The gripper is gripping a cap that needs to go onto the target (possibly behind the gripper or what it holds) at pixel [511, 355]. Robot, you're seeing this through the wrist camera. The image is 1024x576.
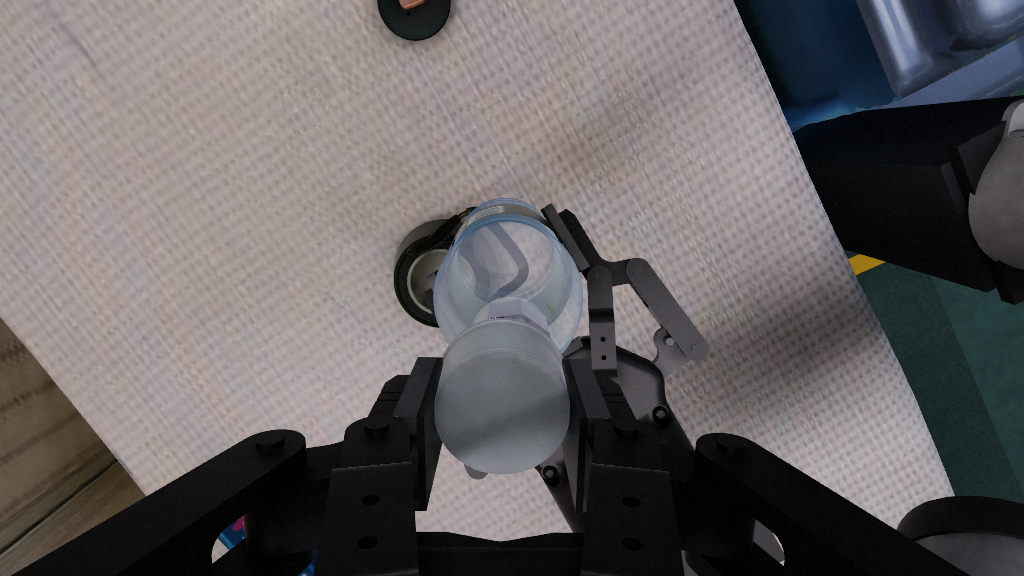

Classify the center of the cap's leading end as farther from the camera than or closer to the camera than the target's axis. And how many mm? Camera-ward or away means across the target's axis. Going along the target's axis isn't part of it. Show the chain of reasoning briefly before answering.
Leading end at (502, 378), target at (511, 355)
Gap along the axis ≈ 21.5 mm
Pushed straight on, it lands at (502, 350)
Its miss has a component of 5.2 px closer to the camera
Scale that way ≈ 3.11 px/mm
Offset = 5.2 / 3.11 = 1.7 mm
Answer: 1.7 mm closer
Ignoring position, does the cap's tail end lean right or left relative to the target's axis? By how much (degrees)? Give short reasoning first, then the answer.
Leading end at (502, 378)
20 mm back along its center line: (502, 412)
If it were straight, that would be at (502, 411)
The difference has a component of 0.4 px left
At about 4.27 px/mm, that's 0.4 / 4.27 = 0.1 mm
Its tail end leans asin(0.1 / 20) = 0° that way
Answer: 0 deg
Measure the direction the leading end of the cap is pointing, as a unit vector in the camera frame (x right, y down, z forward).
[-0.01, -0.25, 0.97]
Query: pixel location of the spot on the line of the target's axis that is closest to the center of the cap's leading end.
(512, 383)
